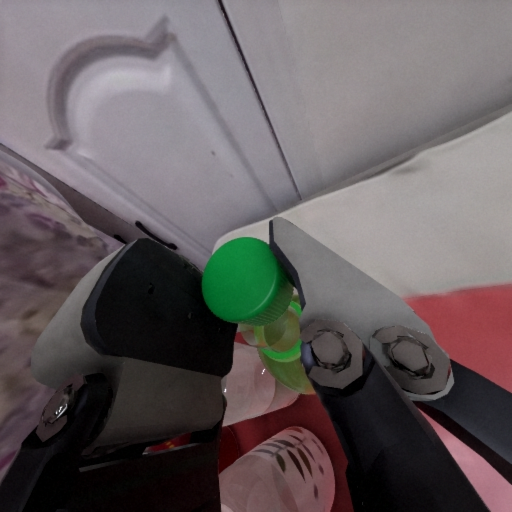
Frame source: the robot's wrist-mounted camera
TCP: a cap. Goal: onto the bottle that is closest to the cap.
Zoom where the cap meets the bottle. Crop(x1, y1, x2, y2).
crop(180, 210, 350, 380)
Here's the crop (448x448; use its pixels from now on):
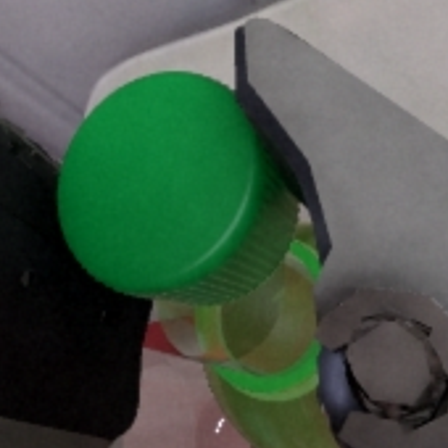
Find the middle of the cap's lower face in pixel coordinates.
(206, 205)
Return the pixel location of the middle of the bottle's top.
(258, 306)
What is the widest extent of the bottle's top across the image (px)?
160 px
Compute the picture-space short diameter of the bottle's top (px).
140 px
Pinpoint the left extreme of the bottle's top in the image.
(192, 314)
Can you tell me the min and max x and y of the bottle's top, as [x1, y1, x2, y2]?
[192, 233, 334, 393]
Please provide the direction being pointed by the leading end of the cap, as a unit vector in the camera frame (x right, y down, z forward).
[0.38, 0.37, 0.85]
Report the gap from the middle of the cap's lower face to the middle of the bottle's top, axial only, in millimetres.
30 mm
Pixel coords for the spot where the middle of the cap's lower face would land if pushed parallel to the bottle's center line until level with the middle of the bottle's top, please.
(272, 256)
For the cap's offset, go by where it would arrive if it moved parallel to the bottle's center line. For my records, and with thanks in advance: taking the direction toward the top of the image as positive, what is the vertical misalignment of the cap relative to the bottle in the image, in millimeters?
+10 mm
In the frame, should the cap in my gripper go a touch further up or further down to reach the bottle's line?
down
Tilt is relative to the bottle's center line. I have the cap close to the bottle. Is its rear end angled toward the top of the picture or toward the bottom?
Bottom
